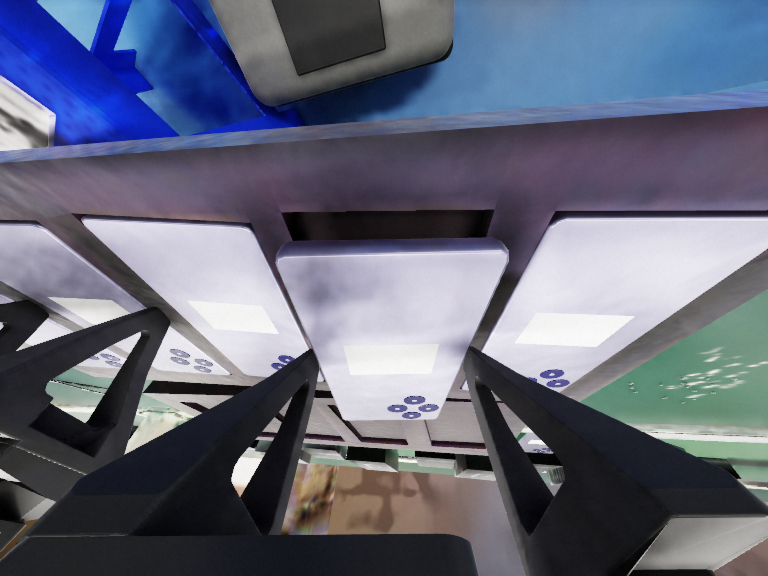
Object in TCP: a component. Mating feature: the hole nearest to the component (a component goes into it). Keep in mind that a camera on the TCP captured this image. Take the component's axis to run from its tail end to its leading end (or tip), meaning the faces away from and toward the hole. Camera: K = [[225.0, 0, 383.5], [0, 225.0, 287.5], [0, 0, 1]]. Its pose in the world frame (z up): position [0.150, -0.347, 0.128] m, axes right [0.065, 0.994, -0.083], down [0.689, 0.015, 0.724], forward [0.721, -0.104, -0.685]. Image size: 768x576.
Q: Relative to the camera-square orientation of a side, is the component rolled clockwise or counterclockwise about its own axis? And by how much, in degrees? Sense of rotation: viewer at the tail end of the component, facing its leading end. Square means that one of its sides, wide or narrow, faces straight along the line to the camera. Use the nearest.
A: clockwise, 1.1 degrees
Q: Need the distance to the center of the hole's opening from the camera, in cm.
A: 14.0 cm
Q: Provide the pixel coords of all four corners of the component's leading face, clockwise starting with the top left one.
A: [278, 239], [505, 235], [435, 408], [344, 409]
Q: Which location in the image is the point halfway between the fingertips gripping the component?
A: [390, 356]
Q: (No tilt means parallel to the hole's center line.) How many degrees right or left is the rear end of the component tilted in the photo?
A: 5.1° right.
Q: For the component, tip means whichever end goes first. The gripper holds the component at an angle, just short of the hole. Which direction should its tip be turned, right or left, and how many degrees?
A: Right, 5.1 degrees
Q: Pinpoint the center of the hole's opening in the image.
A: [390, 334]
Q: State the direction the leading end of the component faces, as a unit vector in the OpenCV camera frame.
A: [-0.01, -0.69, 0.73]
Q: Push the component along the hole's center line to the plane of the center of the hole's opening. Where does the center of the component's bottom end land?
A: [391, 336]
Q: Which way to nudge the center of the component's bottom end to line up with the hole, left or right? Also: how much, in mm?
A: left, 0.7 mm
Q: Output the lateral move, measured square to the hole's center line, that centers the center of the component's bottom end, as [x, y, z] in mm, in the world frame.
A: [-3.2, -0.4, 0.0]
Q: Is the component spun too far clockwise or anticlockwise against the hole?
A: clockwise
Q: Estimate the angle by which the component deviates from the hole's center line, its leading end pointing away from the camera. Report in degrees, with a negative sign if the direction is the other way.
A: 3.2
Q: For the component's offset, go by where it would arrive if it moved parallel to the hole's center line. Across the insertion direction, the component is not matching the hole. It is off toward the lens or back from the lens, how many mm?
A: Back from the lens, 3.1 mm.
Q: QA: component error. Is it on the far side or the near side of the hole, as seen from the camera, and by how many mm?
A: Far side, 3.1 mm
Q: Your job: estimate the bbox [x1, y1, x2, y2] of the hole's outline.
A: [279, 208, 496, 387]
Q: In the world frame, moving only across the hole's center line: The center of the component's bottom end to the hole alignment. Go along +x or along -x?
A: -x
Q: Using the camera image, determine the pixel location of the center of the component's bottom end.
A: [390, 359]
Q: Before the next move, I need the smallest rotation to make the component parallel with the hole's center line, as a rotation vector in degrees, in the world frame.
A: [5, 3, 0]
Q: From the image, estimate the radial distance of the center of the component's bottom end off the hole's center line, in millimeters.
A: 3.2 mm
